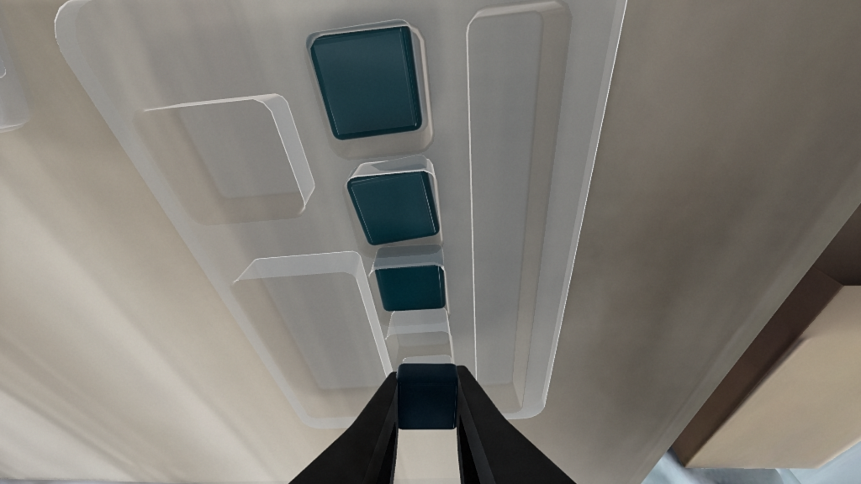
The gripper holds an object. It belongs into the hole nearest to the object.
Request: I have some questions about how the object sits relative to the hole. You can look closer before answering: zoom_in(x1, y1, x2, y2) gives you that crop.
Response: zoom_in(330, 310, 470, 450)
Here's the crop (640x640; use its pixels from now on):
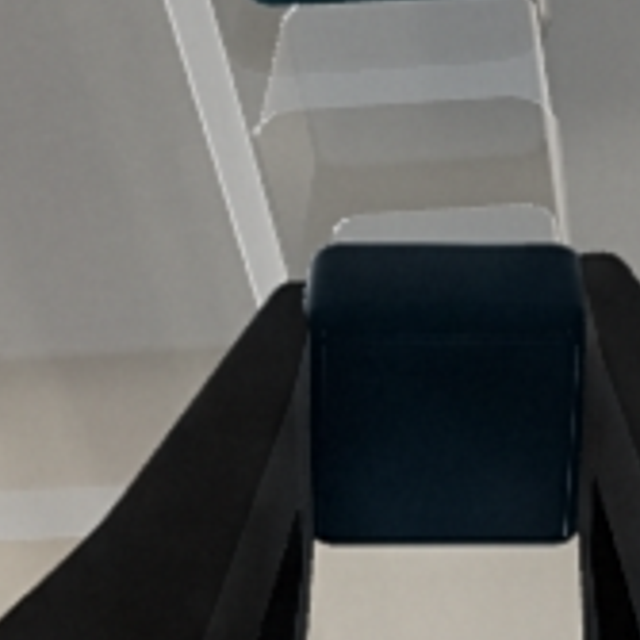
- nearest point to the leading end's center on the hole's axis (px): [415, 272]

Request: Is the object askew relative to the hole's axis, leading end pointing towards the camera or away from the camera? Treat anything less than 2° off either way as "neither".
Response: away

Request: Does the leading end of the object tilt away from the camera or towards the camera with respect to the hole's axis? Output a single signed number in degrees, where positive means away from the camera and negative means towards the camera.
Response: +18.0
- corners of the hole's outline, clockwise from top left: [245, 116], [554, 96], [570, 287], [296, 303]
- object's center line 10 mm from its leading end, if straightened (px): [444, 475]
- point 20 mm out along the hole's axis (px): [410, 473]

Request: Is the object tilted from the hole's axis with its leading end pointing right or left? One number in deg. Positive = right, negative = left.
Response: -0.7
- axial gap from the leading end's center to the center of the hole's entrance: 5.6 mm
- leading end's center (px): [445, 342]
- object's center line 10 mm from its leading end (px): [446, 445]

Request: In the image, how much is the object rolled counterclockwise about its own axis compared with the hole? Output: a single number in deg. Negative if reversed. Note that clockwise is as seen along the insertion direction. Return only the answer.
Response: -6.8

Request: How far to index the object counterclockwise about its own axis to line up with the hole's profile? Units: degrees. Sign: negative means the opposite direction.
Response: +6.8
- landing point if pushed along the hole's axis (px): [445, 276]

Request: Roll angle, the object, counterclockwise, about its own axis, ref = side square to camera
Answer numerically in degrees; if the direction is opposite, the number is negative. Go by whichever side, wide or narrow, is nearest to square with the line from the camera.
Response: -1.8

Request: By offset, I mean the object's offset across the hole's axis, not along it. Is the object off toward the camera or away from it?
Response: away
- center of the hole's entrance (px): [416, 206]
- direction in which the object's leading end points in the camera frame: [-0.02, -0.28, 0.96]
